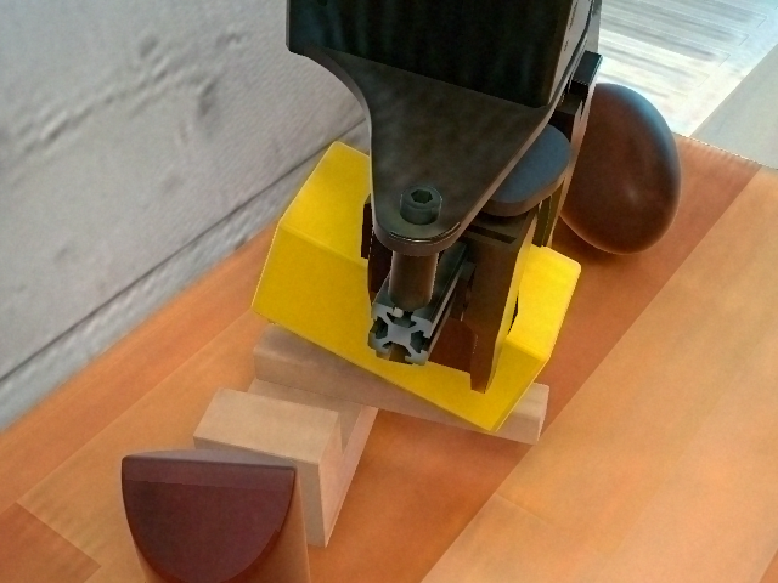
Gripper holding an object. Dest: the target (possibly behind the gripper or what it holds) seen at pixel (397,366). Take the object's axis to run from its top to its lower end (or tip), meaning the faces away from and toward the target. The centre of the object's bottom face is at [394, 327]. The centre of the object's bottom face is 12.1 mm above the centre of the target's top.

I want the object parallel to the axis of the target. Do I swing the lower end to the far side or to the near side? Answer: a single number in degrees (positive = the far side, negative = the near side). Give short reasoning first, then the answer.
Lower end at [394, 327]
10 mm back along its center line: [408, 300]
If it were straight, that would be at [394, 294]
The difference has a component of 4.3 px to the near side
At about 3.13 px/mm, that's 4.3 / 3.13 = 1.4 mm
Its top leans asin(1.4 / 10) = 8° that way, so its lower end points to the far side
Final answer: -8
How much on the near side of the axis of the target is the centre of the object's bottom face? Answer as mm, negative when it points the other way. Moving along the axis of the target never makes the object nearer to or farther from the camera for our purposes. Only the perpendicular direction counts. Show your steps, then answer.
Lower end at [394, 327], target at [397, 366]
Gap along the axis ≈ 12.1 mm
Pushed straight on, it lands at [394, 364]
Its miss has a component of 1.7 px to the far side
Scale that way ≈ 3.15 px/mm
Offset = 1.7 / 3.15 = 0.5 mm
Final answer: -0.5
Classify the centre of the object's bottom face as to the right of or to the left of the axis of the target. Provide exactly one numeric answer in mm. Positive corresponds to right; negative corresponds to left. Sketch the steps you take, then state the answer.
Lower end at [394, 327], target at [397, 366]
Gap along the axis ≈ 12.1 mm
Pushed straight on, it lands at [394, 364]
Its miss has a component of 3.0 px left
Scale that way ≈ 4.33 px/mm
Offset = 3.0 / 4.33 = 0.7 mm
Final answer: -0.7
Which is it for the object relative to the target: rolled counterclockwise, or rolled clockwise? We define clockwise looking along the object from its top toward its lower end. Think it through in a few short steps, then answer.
Across its lower end, its midline runs from [276, 267] to [512, 388]
Matched to the target, that would run from [274, 270] to [514, 384]
So it's rolled about 2° clockwise
Final answer: clockwise
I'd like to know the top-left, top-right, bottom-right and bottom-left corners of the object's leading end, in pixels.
[303, 226], [530, 342], [494, 437], [247, 311]
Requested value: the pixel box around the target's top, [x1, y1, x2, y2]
[250, 319, 550, 418]
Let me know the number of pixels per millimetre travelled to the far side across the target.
3.2
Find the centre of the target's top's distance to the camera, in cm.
24.8 cm
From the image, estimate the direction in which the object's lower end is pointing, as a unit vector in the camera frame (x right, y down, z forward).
[-0.29, 0.60, 0.74]
